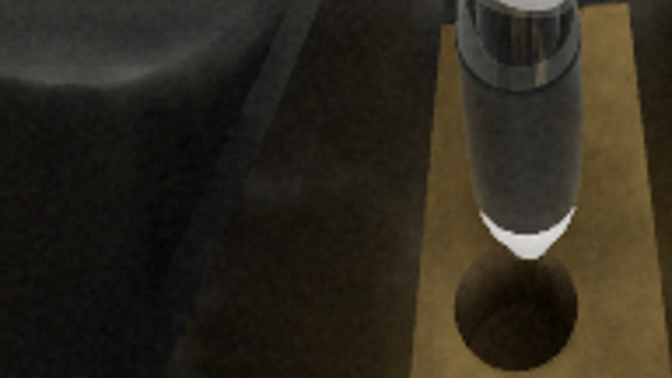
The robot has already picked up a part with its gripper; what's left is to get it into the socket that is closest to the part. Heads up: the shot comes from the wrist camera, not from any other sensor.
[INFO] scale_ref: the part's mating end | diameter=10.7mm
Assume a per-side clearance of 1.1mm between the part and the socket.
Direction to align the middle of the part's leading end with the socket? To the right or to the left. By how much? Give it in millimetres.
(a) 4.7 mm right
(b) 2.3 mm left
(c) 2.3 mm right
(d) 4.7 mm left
b

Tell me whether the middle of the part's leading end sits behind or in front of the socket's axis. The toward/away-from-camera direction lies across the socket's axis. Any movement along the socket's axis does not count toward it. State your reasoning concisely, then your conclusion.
Leading end at (529, 241), socket at (516, 305)
Gap along the axis ≈ 0.1 mm
Pushed straight in, it lands at (529, 241)
Its miss has a component of 61.8 px away from the viewer
Scale that way ≈ 9.69 px/mm
Offset = 61.8 / 9.69 = 6.4 mm
=> Behind

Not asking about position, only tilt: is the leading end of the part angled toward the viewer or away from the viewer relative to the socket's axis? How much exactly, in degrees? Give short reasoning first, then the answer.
Leading end at (529, 241)
50 mm back along its center line: (519, 50)
If it were straight, that would be at (506, 48)
The difference has a component of 4.5 px toward the viewer
At about 11.31 px/mm, that's 4.5 / 11.31 = 0.4 mm
Its rear end leans asin(0.4 / 50) = 0° that way
=> 0°

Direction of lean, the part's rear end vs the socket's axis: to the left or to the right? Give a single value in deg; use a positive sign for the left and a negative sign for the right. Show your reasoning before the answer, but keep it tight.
Leading end at (529, 241)
50 mm back along its center line: (519, 50)
If it were straight, that would be at (506, 48)
The difference has a component of 12.9 px to the right
At about 11.99 px/mm, that's 12.9 / 11.99 = 1.1 mm
Its rear end leans asin(1.1 / 50) = 1° that way, so its leading end points to the left
=> -1
